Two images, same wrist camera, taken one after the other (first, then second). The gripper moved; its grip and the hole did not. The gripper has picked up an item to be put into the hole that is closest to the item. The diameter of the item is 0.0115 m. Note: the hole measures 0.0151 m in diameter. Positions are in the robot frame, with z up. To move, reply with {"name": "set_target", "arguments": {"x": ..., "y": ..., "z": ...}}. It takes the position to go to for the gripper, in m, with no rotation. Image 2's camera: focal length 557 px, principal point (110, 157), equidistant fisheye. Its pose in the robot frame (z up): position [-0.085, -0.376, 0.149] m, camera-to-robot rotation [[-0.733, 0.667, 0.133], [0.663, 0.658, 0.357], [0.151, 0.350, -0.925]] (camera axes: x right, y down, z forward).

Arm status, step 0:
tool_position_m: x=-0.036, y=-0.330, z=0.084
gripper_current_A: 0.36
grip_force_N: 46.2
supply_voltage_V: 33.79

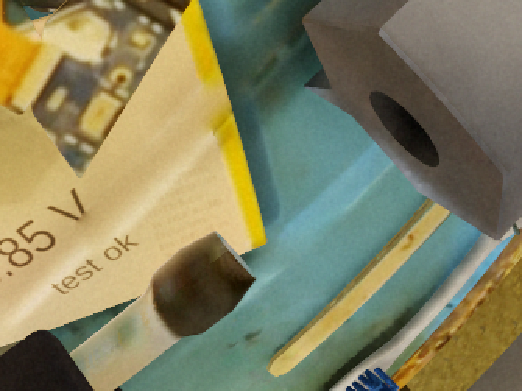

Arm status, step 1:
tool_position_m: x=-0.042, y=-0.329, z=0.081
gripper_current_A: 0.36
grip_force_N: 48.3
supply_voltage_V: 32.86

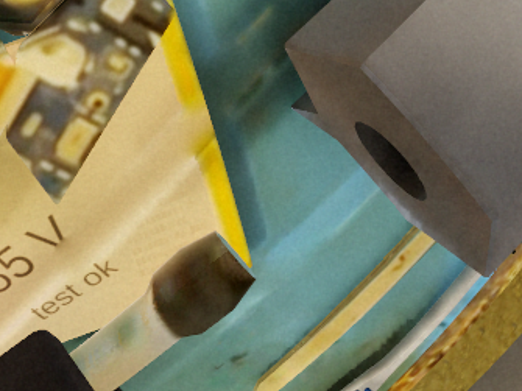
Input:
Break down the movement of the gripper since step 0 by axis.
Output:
x=-0.006, y=0.001, z=-0.003
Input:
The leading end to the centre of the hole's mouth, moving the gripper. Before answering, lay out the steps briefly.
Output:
Now at x=-0.042, y=-0.329, z=0.081
Move by x=-0.026, y=0.006, z=0.001
x: -0.042 - 0.026 = -0.068
y: -0.329 + 0.006 = -0.323
z: 0.081 + 0.001 = 0.082
Final answer: {"name": "set_target", "arguments": {"x": -0.068, "y": -0.323, "z": 0.082}}
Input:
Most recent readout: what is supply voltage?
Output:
32.86 V
